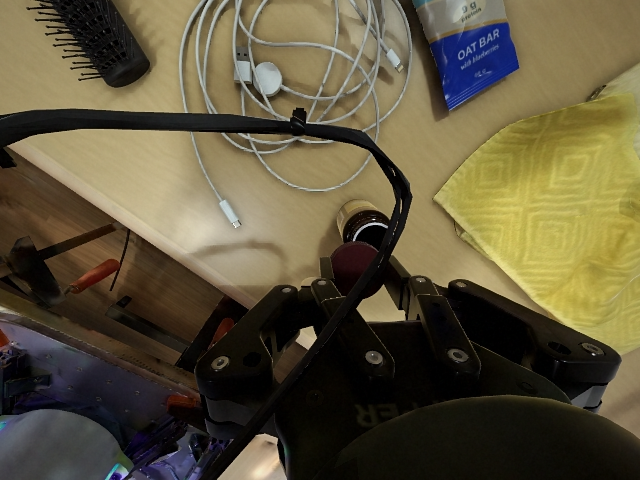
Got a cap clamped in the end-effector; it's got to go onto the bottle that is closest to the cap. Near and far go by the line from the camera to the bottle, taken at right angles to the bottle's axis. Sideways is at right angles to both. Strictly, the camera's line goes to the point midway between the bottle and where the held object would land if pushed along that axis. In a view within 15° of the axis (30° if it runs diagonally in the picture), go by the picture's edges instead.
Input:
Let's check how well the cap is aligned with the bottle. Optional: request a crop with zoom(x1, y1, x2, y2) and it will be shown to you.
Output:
zoom(290, 190, 420, 320)
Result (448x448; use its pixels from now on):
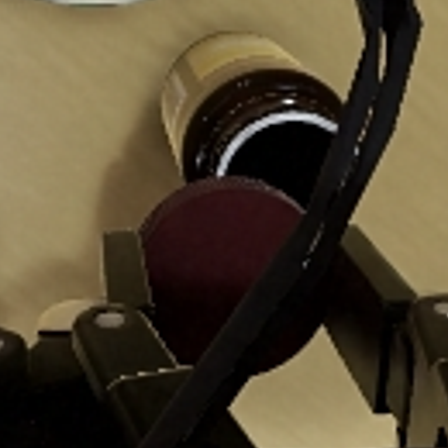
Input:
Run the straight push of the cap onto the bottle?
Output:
No. Swing the cap's tail end 4° left and 6° farther from the camera, pivoting on its leading end. Move the cap 21.4 mm right. Then guide it straight on.
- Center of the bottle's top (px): [289, 184]
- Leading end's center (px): [225, 270]
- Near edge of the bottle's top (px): [258, 121]
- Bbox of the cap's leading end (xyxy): [128, 175, 320, 359]
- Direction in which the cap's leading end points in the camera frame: [-0.03, -0.21, 0.98]
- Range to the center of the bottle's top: 19.7 cm
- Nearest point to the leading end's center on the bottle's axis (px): [317, 225]
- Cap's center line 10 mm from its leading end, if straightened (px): [233, 292]
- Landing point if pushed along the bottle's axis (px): [208, 224]
